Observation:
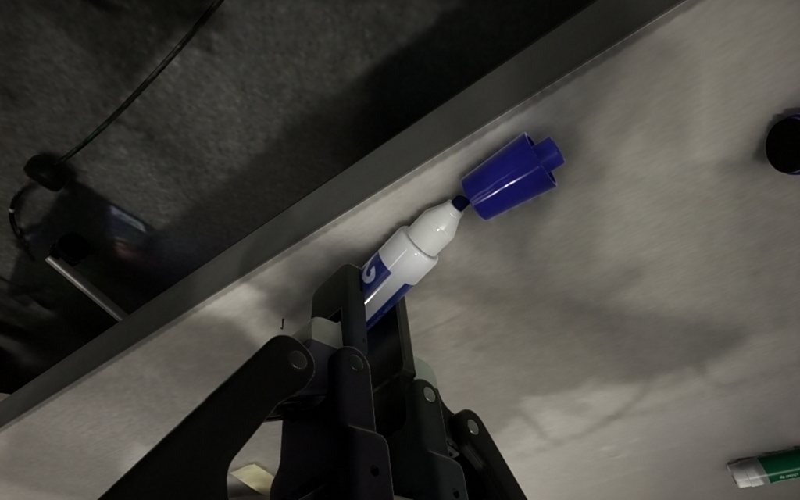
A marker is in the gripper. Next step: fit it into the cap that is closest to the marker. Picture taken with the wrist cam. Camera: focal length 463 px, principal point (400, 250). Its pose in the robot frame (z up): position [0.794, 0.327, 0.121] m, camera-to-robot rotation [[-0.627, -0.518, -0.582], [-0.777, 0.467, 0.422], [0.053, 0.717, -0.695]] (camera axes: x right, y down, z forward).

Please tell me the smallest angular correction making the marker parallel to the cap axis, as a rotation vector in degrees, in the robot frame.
[-13, 0, -8]

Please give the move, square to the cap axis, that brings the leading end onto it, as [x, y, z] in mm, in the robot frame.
[0.0, 0.0, 2.9]

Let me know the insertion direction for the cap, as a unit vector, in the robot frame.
[0.00, -1.00, 0.00]

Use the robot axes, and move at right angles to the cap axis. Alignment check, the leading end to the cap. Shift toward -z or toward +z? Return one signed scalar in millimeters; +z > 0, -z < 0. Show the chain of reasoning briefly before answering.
Move toward the bottom of the picture ≈ 1.8 mm, along [-0.78, 0.00, 0.63]
Move further from the camera ≈ -2.2 mm, along [-0.63, 0.00, -0.78]
z: 1.8 × 0.63 + -2.2 × -0.78 = 2.9 mm
Final answer: +2.9

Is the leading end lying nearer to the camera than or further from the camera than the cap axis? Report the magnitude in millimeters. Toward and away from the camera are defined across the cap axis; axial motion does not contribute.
2.2 mm further

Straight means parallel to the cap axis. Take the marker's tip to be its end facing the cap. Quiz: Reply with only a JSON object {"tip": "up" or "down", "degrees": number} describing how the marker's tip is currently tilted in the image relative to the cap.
{"tip": "up", "degrees": 14}

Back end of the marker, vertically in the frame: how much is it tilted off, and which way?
14°, down

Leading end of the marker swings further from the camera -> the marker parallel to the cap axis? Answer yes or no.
no

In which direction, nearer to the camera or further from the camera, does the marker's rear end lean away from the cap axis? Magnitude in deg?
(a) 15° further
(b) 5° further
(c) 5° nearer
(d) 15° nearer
c

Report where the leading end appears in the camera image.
(467, 197)

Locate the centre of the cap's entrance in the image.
(475, 199)

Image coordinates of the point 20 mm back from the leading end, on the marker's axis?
(424, 240)

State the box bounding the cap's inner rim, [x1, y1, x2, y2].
[463, 180, 486, 217]

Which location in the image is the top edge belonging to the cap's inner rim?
(463, 180)

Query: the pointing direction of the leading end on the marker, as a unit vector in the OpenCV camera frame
[0.66, -0.68, -0.33]

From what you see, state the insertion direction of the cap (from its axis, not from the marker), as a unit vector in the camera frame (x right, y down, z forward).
[0.78, -0.47, -0.42]

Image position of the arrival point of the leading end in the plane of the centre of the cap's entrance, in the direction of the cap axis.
(473, 193)

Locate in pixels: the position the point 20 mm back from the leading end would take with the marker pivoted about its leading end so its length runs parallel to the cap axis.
(417, 227)
